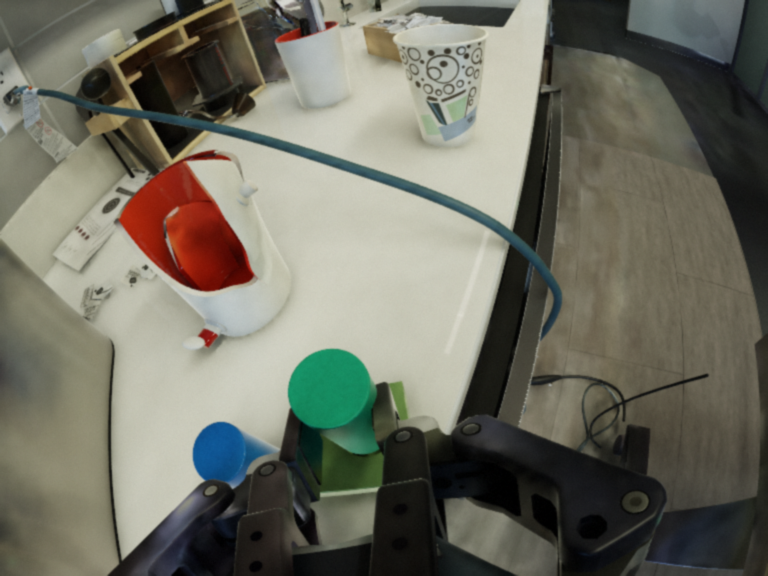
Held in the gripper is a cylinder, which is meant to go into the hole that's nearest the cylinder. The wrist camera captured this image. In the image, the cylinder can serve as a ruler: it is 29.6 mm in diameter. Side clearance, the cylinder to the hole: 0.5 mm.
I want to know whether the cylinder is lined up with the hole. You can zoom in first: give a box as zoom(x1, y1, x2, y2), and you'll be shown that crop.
zoom(300, 340, 430, 470)
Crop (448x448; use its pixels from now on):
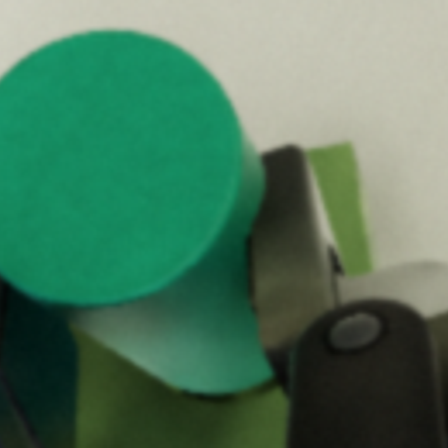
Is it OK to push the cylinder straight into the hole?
Yes. It's lined up and straight, so guide it straight in.
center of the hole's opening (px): (226, 302)
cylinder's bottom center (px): (217, 294)
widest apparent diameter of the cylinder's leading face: 205 px
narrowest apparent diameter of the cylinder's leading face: 194 px
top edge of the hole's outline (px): (228, 206)
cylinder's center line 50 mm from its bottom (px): (122, 193)
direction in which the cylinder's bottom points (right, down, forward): [0.15, 0.56, 0.82]
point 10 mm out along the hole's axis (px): (211, 285)
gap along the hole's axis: 6.0 mm
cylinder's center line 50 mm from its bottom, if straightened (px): (116, 179)
